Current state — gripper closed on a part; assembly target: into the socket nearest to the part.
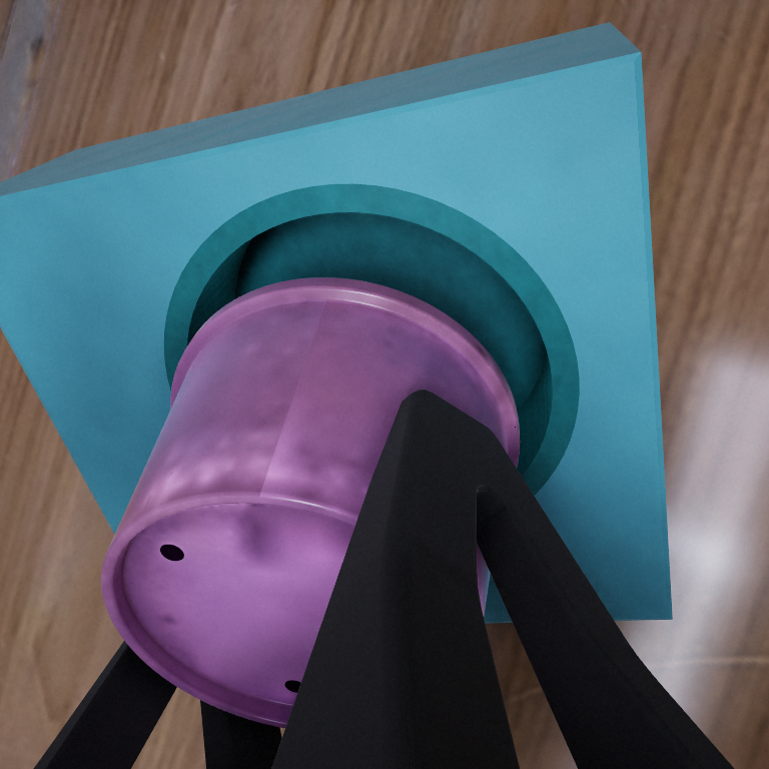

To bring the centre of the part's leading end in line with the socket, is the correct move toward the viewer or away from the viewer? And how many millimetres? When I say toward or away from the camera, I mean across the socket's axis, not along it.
5.5 mm toward
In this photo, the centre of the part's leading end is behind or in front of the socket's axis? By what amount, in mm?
5.5 mm behind
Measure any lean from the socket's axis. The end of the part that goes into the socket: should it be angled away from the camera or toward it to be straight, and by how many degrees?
Away from the camera, 3°
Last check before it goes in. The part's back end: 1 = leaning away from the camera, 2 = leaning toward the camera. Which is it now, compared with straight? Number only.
1
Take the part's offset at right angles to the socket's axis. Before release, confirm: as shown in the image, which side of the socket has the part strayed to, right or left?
Left
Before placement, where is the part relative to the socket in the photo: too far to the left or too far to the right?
It's too far to the left.
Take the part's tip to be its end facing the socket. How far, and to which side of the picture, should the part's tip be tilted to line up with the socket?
3° to the right
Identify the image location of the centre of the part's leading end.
[344, 431]
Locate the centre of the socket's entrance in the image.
[362, 393]
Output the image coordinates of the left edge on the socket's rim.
[189, 326]
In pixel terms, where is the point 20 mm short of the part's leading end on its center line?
[320, 514]
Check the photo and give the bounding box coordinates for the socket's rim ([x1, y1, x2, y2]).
[187, 213, 552, 532]
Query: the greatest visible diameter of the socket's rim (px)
372
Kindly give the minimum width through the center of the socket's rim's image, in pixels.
310
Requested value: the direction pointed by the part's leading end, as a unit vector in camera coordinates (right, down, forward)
[0.14, -0.58, 0.80]
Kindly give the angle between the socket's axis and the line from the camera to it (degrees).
34
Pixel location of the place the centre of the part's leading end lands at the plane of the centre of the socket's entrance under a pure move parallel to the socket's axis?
[350, 415]
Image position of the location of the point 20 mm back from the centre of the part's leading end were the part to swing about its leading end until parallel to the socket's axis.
[314, 506]
